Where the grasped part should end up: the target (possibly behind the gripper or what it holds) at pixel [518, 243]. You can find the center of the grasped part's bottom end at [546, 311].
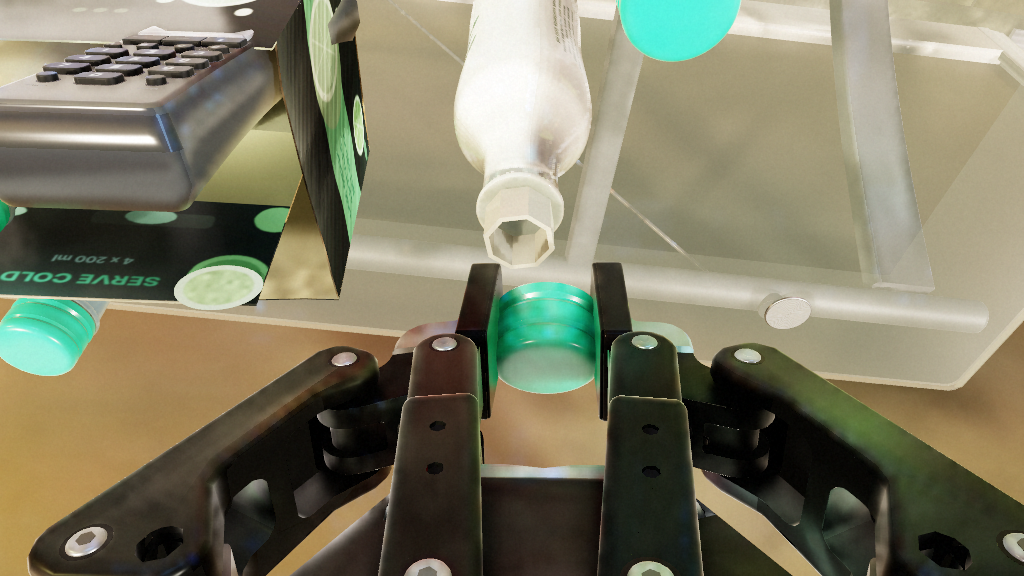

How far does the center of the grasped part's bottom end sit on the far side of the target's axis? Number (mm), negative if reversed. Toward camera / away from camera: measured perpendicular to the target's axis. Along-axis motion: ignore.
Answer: -3.3
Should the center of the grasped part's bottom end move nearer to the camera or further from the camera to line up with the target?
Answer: further
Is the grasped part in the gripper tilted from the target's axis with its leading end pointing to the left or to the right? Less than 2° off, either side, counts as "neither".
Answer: neither
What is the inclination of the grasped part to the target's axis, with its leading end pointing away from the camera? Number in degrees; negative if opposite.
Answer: -10
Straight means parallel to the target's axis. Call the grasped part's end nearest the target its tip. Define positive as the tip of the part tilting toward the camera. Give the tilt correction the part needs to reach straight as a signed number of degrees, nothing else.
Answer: -10
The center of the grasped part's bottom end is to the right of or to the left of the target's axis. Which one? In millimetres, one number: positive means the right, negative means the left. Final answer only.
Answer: 7.3
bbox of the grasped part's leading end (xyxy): [494, 280, 598, 339]
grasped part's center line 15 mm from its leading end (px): [546, 364]
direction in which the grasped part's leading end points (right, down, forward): [0.03, -0.80, 0.60]
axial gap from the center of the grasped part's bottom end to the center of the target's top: 30.1 mm
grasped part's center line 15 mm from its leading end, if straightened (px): [546, 358]
